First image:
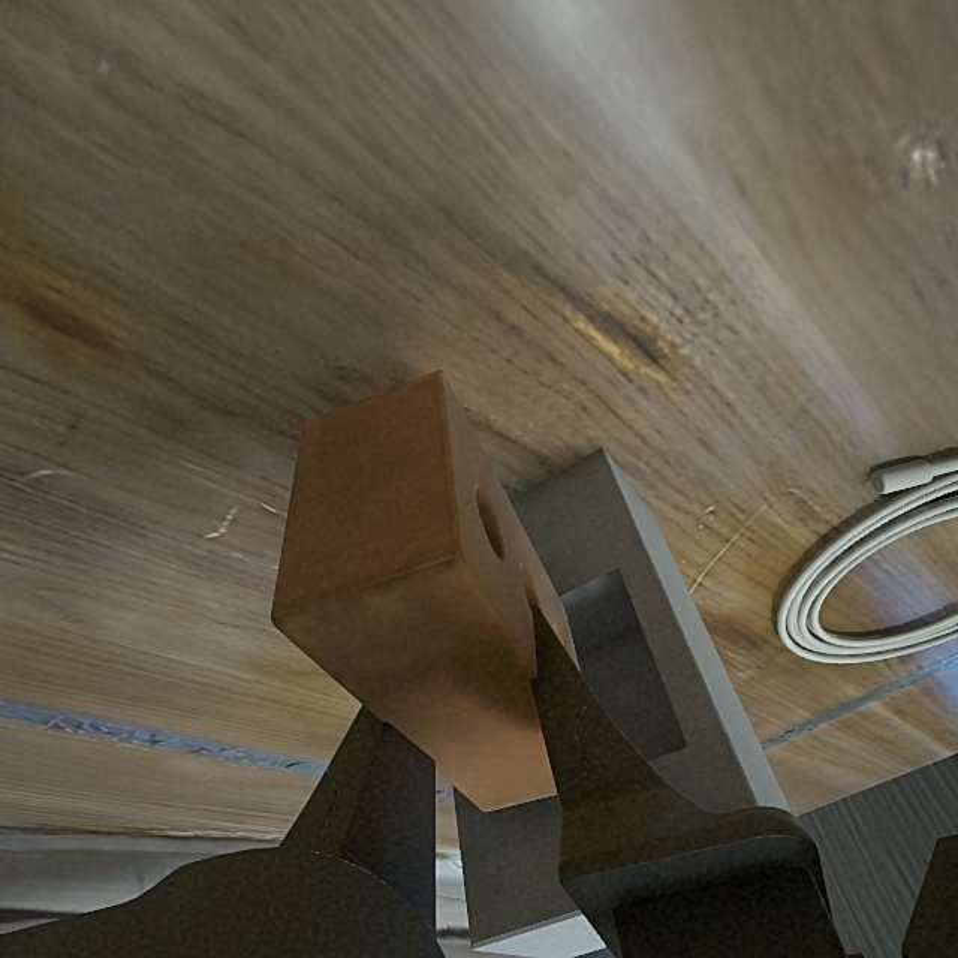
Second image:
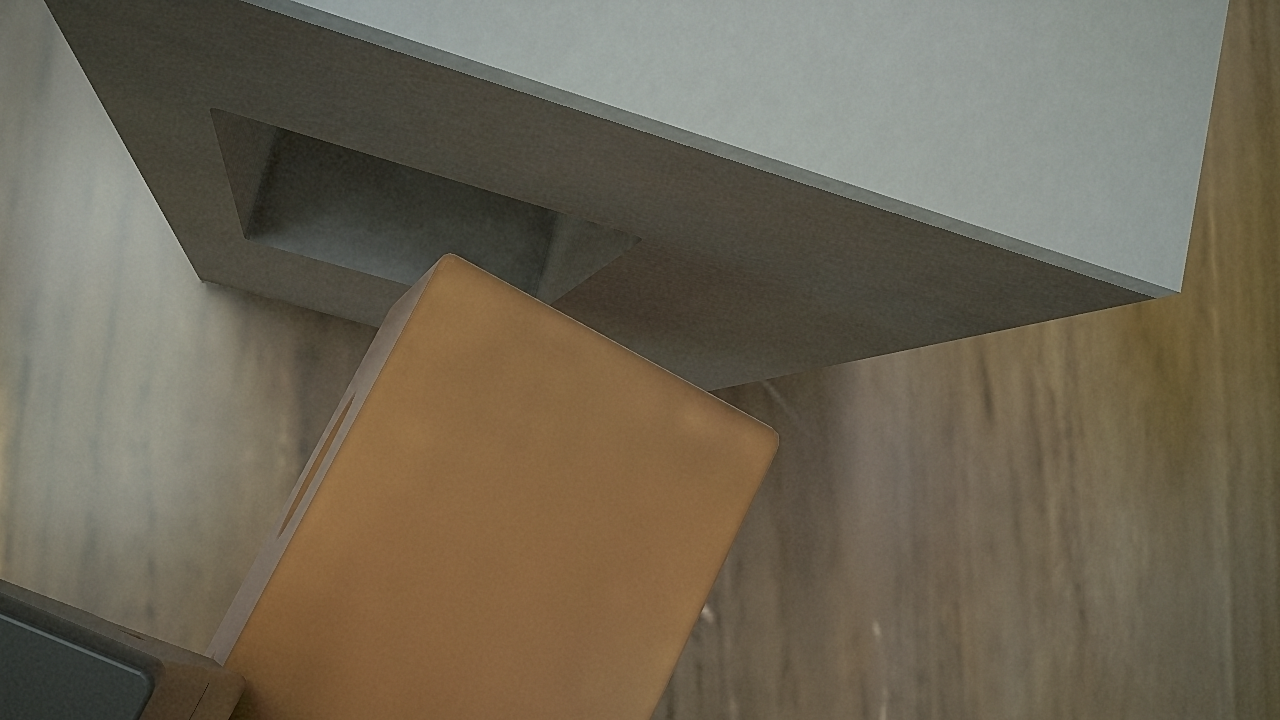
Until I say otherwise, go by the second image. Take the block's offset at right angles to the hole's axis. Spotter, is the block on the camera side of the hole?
Yes
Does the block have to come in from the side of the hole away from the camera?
No
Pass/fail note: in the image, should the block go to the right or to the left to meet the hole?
To the left
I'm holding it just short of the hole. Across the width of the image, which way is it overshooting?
To the right.
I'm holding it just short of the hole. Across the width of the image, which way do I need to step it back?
To the left.
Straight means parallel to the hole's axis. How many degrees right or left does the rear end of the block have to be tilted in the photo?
13° right.
